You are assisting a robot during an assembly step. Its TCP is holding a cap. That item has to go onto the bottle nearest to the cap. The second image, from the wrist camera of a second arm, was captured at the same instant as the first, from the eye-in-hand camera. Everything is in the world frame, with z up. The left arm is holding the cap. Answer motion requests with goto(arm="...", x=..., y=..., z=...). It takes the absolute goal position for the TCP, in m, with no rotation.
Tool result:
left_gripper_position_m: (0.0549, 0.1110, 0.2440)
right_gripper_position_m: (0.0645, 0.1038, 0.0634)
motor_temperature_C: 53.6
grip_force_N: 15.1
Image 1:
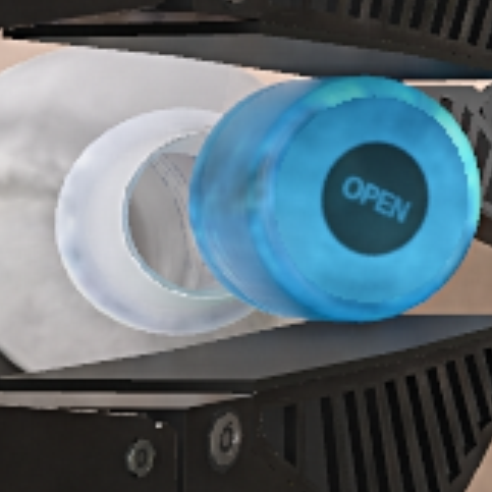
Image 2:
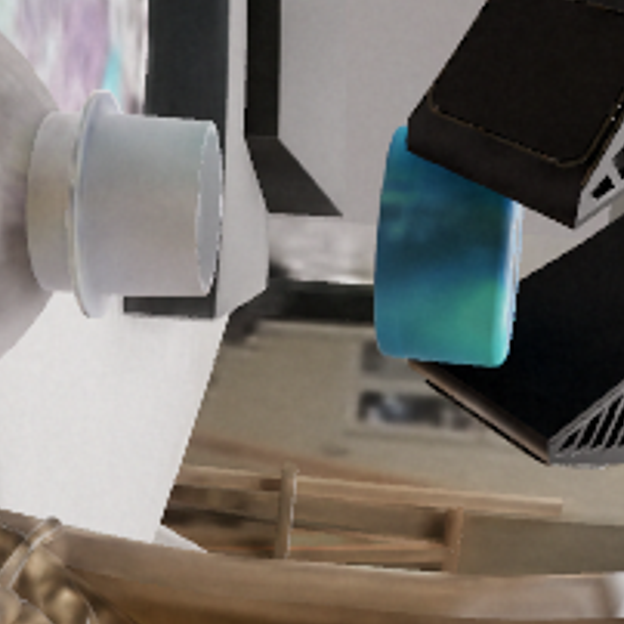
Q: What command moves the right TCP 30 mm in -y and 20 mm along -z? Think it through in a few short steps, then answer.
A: Now at (0.0645, 0.1038, 0.0634)
Move by (0.0000, -0.0300, -0.0200)
x: 0.0645 + 0.0000 = 0.0645
y: 0.1038 - 0.0300 = 0.0738
z: 0.0634 - 0.0200 = 0.0434
So: goto(arm="right", x=0.0645, y=0.0738, z=0.0434)
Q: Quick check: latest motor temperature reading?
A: 53.6 C
